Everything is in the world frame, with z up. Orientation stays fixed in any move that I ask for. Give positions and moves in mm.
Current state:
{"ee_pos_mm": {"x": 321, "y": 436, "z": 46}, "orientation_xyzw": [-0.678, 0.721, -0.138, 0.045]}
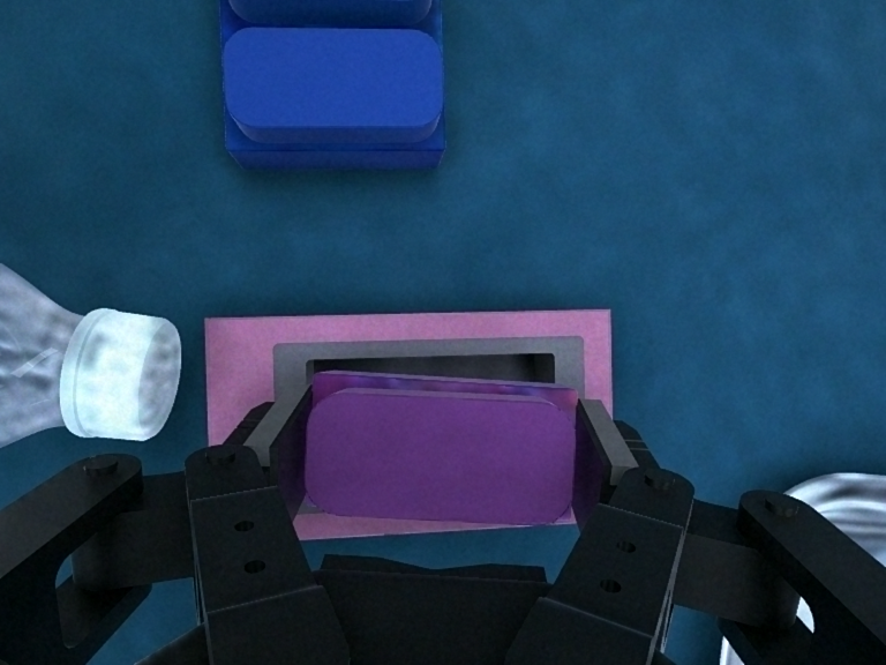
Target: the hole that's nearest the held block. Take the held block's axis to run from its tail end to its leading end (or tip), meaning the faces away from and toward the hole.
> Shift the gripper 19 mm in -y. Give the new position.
{"x": 321, "y": 417, "z": 46}
